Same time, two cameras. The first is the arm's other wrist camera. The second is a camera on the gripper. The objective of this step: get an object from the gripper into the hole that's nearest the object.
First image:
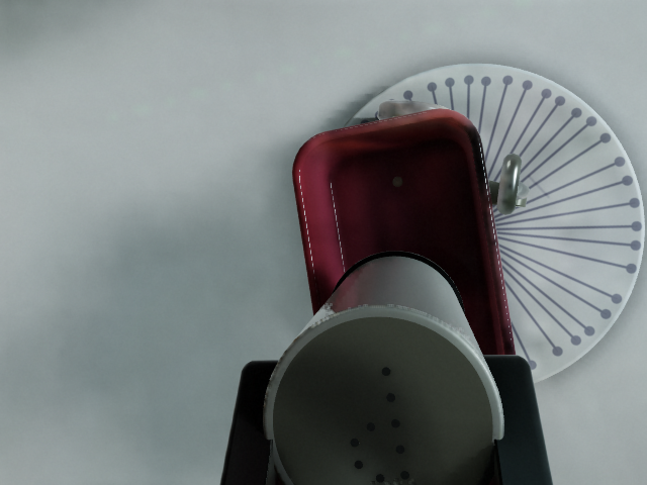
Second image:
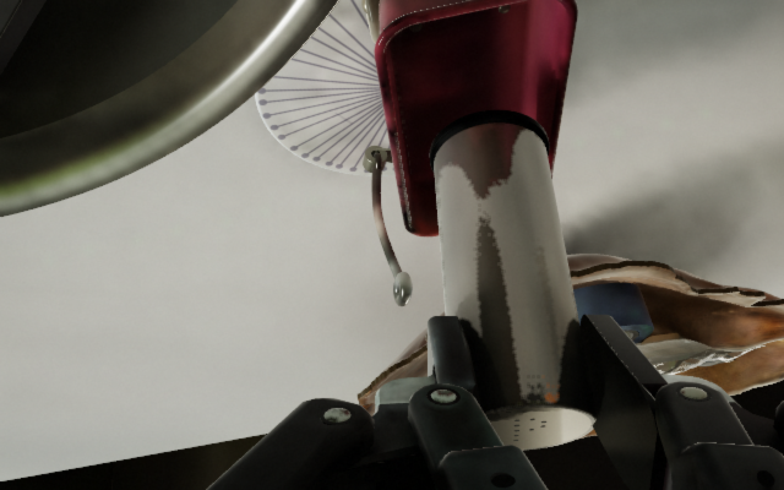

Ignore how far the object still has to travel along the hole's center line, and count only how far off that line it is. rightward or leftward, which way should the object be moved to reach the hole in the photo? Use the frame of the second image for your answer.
leftward
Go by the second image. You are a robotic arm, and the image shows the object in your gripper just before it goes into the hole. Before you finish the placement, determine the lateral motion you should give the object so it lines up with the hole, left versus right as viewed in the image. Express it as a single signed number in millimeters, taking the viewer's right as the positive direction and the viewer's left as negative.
-2 mm
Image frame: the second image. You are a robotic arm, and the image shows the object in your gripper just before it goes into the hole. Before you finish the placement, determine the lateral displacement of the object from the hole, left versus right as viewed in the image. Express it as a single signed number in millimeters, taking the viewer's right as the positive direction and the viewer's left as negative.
+2 mm
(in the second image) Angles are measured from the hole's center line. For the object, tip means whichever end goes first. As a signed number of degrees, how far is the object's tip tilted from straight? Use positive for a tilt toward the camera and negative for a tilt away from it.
-5°
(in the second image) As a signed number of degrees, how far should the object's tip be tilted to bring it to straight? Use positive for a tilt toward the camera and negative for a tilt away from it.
+5°
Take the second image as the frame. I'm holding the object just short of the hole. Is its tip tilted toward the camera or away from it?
Away from the camera.
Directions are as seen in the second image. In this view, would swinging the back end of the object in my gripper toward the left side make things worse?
Yes
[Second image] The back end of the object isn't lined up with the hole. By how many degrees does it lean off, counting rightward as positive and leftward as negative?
-7°
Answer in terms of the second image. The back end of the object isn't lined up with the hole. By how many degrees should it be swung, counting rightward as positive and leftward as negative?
+7°
